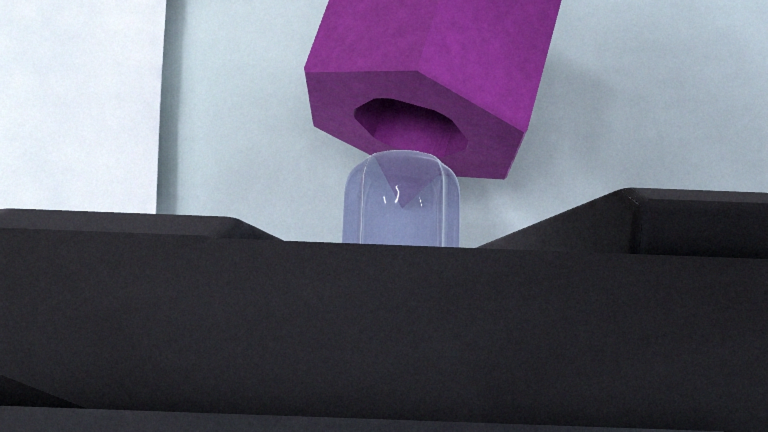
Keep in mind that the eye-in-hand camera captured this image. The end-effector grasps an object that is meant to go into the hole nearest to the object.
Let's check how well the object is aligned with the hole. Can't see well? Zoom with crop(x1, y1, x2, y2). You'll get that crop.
crop(290, 50, 520, 280)
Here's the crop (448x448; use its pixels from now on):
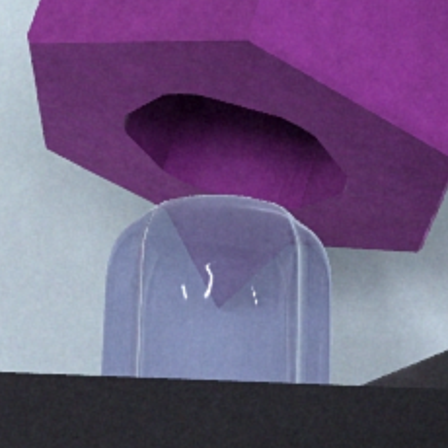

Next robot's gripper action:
Tilt the object's tail end 14° left and 3° to the far side, pivoting on its leading end. Move the object 6 mm to the far side. Then push it straight in.

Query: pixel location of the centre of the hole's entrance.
(234, 154)

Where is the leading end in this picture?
(220, 215)

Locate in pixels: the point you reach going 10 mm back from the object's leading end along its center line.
(217, 327)

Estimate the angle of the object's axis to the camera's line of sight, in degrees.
67°

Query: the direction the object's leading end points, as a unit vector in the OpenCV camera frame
[0.03, -0.94, 0.34]

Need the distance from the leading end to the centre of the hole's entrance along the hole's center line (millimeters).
9 mm

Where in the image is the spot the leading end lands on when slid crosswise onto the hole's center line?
(207, 240)

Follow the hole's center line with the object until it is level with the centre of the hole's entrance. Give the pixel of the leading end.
(247, 126)
